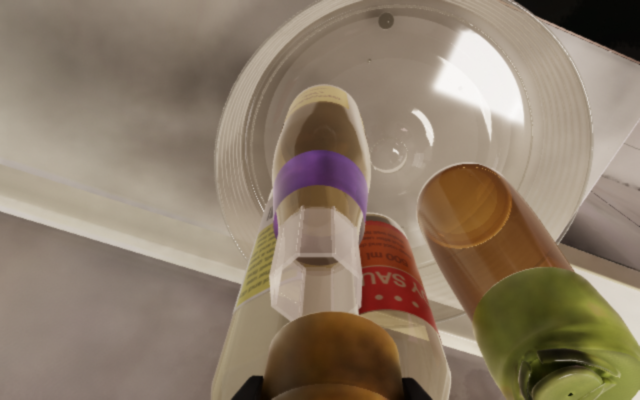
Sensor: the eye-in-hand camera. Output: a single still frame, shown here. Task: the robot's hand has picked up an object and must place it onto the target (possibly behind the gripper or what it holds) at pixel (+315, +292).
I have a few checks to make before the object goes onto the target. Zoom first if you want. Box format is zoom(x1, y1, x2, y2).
zoom(190, 140, 450, 400)
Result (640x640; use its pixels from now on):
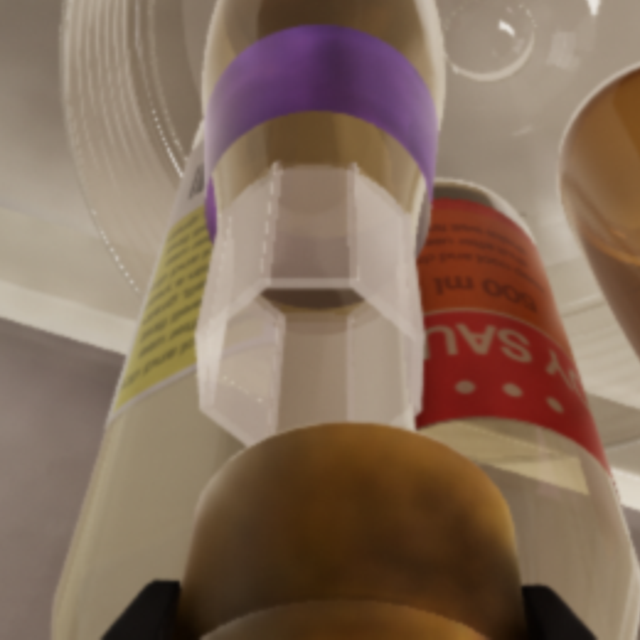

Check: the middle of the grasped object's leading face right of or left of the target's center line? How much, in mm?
Right, 5 mm

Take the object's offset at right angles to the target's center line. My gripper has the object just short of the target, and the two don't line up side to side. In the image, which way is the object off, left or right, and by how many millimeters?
Right, 5 mm

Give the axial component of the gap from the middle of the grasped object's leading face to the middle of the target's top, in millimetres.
17 mm

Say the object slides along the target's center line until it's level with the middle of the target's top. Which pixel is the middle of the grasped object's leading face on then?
(351, 429)

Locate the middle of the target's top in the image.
(309, 374)

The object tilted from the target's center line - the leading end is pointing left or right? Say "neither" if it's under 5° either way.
neither

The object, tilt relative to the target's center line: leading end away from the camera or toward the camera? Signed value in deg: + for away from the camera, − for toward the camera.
-5

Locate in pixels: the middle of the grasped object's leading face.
(352, 533)

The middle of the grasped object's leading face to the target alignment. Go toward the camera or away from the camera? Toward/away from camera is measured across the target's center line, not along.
Toward

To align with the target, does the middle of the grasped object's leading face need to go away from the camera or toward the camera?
Toward
